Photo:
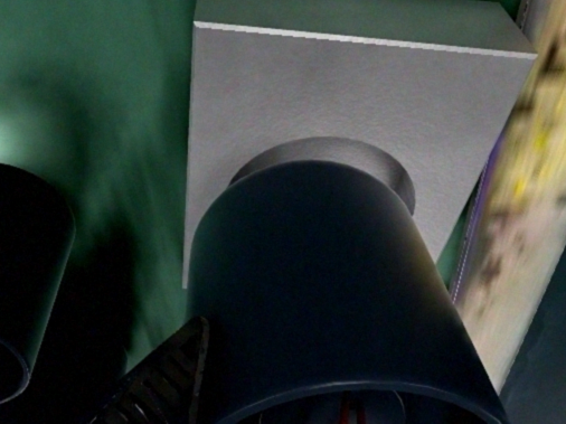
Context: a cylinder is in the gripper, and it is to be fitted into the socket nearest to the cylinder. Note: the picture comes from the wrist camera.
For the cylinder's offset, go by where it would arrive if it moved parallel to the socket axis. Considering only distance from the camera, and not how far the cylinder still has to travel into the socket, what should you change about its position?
Move it farther from the camera
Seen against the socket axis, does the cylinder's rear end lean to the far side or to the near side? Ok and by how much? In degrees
11° to the near side
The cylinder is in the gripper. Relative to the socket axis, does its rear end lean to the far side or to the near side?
near side
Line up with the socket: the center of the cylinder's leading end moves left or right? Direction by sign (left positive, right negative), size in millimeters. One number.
-5.9
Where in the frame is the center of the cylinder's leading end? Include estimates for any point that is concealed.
(303, 253)
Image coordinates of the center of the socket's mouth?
(317, 212)
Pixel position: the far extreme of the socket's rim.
(323, 272)
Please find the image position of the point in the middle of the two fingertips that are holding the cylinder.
(342, 344)
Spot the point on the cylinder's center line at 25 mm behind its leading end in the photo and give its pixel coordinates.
(314, 319)
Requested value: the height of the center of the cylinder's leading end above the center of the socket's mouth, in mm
32.4
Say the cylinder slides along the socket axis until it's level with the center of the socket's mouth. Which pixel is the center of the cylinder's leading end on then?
(296, 175)
